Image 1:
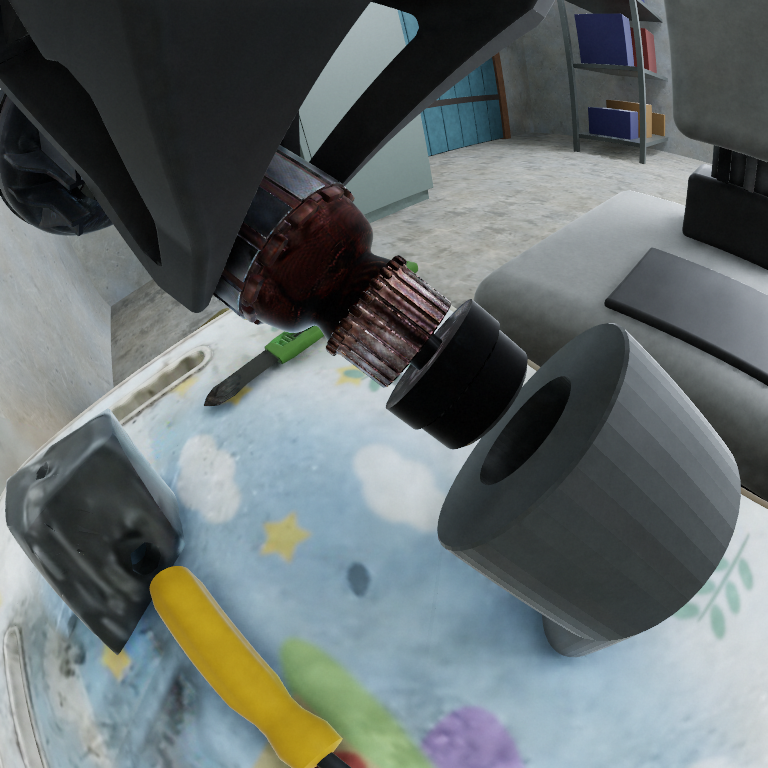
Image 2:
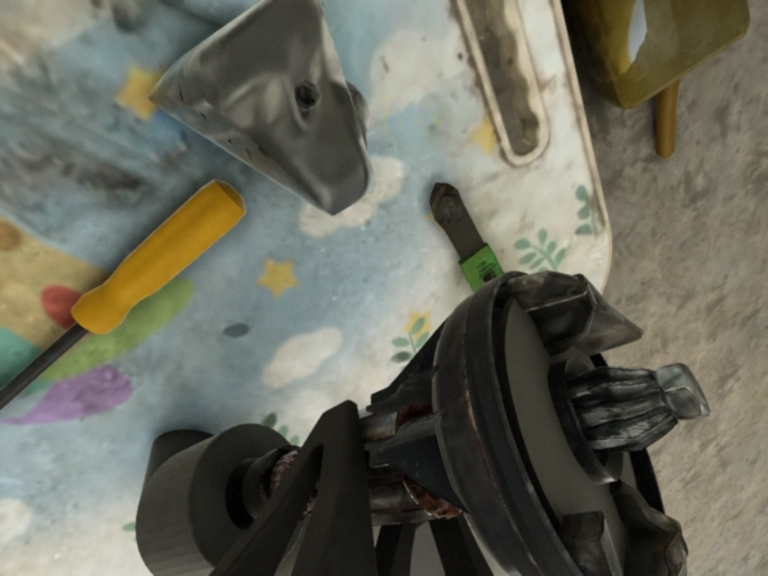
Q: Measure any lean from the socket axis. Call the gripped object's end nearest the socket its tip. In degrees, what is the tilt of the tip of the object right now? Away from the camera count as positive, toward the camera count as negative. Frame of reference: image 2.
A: +9°
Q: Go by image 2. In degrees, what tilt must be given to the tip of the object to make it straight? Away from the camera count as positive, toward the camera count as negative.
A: -9°
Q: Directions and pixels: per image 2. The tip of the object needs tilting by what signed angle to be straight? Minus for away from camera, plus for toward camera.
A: +9°
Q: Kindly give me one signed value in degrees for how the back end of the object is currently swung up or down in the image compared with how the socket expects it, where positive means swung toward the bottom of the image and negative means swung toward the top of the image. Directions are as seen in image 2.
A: +3°
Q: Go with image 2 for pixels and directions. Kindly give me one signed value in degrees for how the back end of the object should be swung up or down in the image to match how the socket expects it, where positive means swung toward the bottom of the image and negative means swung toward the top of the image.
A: -3°
